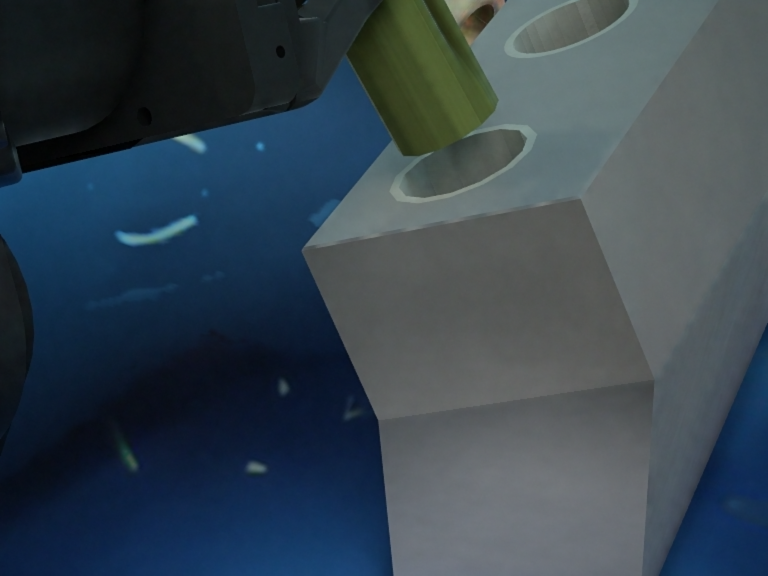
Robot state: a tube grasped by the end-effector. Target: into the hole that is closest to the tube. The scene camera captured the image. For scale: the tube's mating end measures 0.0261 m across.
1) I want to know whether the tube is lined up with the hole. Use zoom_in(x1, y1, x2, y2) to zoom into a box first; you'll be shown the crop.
zoom_in(310, 0, 610, 300)
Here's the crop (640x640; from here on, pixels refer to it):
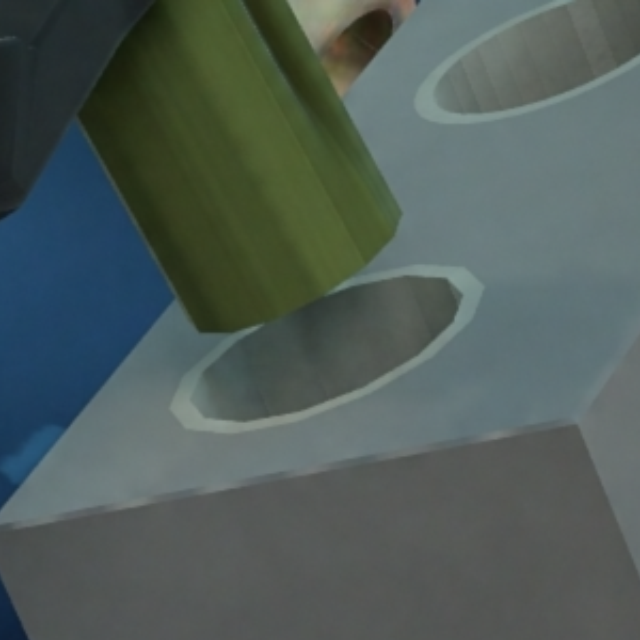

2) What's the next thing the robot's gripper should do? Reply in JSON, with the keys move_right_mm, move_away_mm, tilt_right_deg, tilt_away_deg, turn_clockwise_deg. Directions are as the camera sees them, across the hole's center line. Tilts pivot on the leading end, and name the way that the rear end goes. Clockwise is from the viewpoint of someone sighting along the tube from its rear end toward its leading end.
{"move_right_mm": -0.3, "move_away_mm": -0.2, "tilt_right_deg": 6, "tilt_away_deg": 0, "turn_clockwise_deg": 0}

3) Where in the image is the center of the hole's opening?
(326, 347)

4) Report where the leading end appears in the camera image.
(295, 267)

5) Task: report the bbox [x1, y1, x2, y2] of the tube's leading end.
[191, 201, 400, 333]

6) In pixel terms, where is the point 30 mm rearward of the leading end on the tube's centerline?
(164, 32)

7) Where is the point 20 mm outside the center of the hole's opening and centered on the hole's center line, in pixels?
(257, 186)

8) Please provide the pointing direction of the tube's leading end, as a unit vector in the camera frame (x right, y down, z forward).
[0.47, 0.81, 0.35]

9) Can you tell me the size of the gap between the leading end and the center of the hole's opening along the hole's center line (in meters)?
0.0098 m

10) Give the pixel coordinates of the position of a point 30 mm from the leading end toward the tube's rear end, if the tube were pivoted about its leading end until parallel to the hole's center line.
(190, 20)

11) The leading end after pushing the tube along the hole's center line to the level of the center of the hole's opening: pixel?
(328, 345)
